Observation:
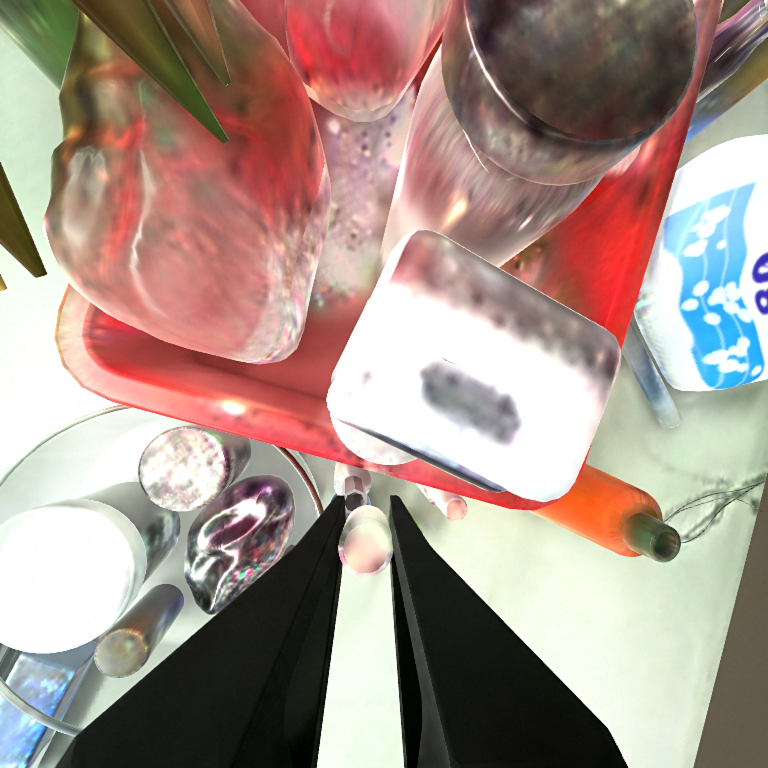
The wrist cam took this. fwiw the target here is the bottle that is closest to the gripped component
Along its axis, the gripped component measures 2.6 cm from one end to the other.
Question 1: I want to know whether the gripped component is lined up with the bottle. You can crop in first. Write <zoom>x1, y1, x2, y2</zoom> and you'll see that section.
<zoom>250, 440, 430, 620</zoom>
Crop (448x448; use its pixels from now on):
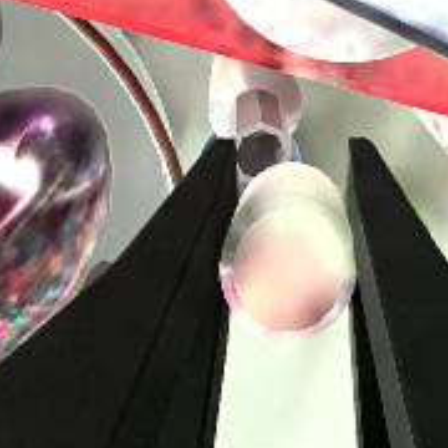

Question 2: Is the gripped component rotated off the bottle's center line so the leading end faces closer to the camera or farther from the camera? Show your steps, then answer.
If it were straight, the gripped component would be seen about 26° from end-on
It's seen about 12° from end-on
Its back end leans 26 - 12 = 14° closer to the camera, so its leading end points farther from the camera
So: Farther

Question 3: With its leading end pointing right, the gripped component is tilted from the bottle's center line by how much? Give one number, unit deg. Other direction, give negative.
3

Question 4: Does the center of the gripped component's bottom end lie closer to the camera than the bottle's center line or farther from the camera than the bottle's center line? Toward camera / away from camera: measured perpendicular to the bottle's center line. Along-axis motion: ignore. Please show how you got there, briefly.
Leading end at (290, 218), bottle at (260, 154)
Gap along the axis ≈ 32.0 mm
Pushed straight on, it lands at (278, 141)
Its miss has a component of 9.9 px closer to the camera
Scale that way ≈ 5.04 px/mm
Offset = 9.9 / 5.04 = 2.0 mm
So: Closer

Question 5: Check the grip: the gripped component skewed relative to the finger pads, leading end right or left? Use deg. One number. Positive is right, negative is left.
-1

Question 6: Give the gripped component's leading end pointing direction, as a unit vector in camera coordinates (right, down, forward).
[-0.05, 0.25, 0.97]

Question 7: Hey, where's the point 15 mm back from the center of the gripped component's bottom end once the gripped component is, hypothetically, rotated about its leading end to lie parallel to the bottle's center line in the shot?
(299, 272)

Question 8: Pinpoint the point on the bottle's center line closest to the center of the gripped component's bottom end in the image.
(267, 236)
